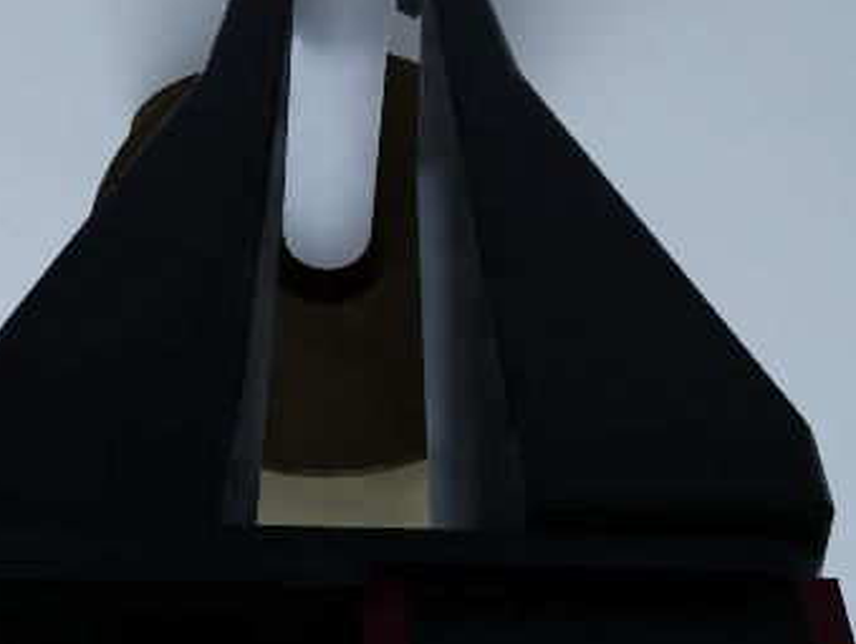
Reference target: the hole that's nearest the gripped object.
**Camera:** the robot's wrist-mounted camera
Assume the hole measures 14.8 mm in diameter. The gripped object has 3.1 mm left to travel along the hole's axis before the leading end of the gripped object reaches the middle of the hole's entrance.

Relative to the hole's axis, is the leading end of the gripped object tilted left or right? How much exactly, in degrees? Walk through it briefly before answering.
Leading end at [326, 233]
30 mm back along its center line: [337, 66]
If it were straight, that would be at [331, 98]
The difference has a component of 4.4 px right
At about 9.68 px/mm, that's 4.4 / 9.68 = 0.5 mm
Its back end leans asin(0.5 / 30) = 1° that way, so its leading end points left
=> 1° left
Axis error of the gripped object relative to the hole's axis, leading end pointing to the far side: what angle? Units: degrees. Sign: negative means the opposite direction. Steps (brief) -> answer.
If it were straight, the gripped object would be seen about 27° from end-on
It's seen about 35° from end-on
Its back end leans 35 - 27 = 8° to the far side, so its leading end points to the near side
=> -8
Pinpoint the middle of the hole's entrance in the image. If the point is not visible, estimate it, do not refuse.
[325, 244]
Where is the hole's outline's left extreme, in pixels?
[261, 242]
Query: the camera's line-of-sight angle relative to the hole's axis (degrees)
27
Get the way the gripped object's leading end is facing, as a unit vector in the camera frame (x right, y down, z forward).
[-0.03, 0.67, 0.74]
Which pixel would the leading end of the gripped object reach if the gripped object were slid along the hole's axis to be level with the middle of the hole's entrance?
[326, 246]
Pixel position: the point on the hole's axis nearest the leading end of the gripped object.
[326, 232]
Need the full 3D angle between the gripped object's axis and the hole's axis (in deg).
8
